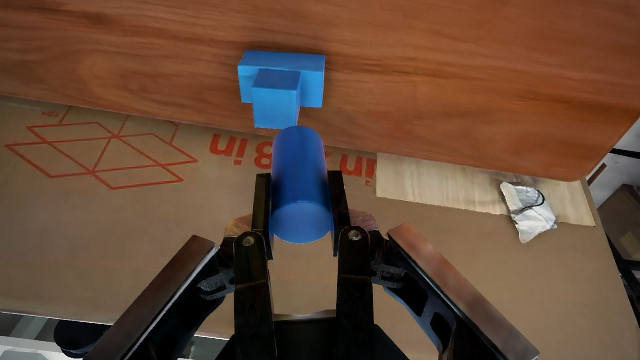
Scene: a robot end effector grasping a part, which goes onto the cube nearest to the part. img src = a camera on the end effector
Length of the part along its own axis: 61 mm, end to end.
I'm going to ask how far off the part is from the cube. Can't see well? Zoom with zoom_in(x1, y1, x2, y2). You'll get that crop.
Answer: zoom_in(210, 70, 440, 300)
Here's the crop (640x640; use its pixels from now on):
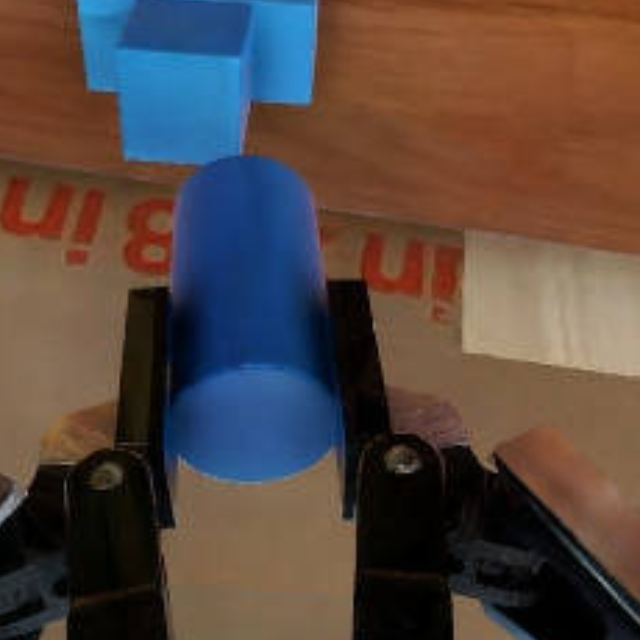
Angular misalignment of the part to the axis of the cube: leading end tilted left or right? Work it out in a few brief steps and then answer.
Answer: Leading end at [244, 212]
50 mm back along its center line: [251, 381]
If it were straight, that would be at [214, 384]
The difference has a component of 34.7 px right
At about 5.72 px/mm, that's 34.7 / 5.72 = 6.1 mm
Its back end leans asin(6.1 / 50) = 7° that way, so its leading end points left
=> left
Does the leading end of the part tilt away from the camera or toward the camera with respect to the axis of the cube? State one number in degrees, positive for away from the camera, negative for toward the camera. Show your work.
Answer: Leading end at [244, 212]
50 mm back along its center line: [251, 381]
If it were straight, that would be at [214, 384]
The difference has a component of 9.3 px toward the camera
At about 3.94 px/mm, that's 9.3 / 3.94 = 2.4 mm
Its back end leans asin(2.4 / 50) = 3° that way, so its leading end points away from the camera
=> 3
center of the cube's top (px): [179, 111]
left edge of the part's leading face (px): [174, 200]
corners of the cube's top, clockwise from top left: [112, 48], [241, 58], [239, 170], [121, 160]
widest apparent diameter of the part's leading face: 141 px
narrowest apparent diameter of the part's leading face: 114 px
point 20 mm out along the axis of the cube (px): [165, 159]
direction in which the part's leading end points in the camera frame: [-0.07, -0.66, 0.75]
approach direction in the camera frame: [0.06, -0.67, 0.74]
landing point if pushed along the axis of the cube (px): [259, 127]
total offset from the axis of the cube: 19.3 mm
